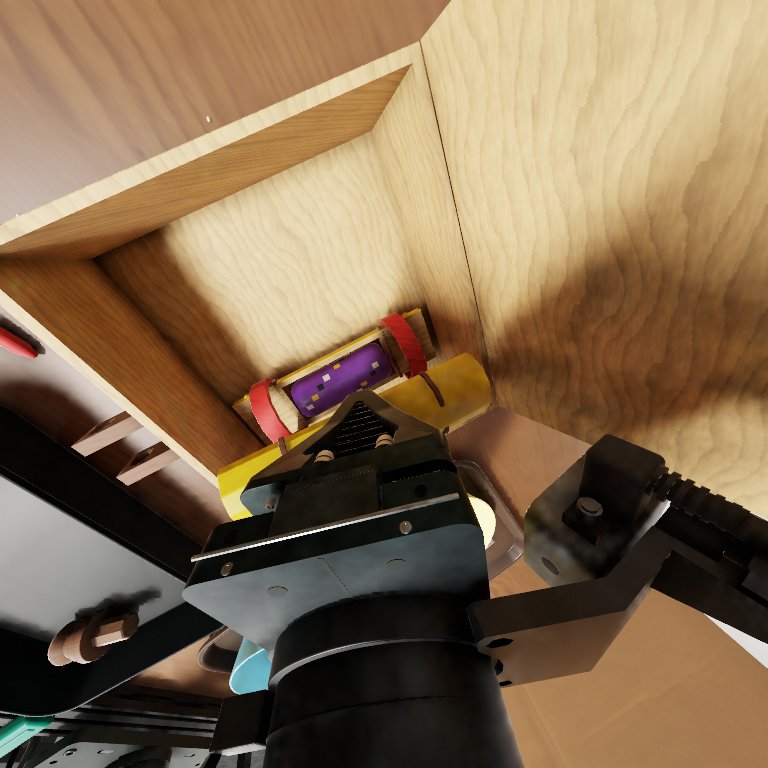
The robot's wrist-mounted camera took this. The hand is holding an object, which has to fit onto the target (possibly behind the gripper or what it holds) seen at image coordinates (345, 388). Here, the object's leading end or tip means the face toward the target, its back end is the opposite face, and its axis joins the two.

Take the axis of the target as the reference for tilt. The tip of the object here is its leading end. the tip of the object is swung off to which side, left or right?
left

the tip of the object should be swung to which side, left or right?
right

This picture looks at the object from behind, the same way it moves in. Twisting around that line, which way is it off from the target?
Clockwise.

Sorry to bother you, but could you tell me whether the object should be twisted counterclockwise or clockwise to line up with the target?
Counterclockwise

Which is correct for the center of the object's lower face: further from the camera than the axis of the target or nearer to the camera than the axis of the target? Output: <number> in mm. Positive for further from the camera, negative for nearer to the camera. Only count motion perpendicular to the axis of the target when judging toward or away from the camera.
+11.6

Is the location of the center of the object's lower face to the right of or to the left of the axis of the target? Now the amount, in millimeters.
right, 2.0 mm

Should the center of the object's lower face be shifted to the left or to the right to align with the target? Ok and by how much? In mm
left, 2.0 mm
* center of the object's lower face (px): [366, 431]
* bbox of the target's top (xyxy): [304, 363, 386, 413]
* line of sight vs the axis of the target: 27°
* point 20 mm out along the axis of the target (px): [350, 401]
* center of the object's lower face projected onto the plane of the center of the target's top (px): [353, 400]
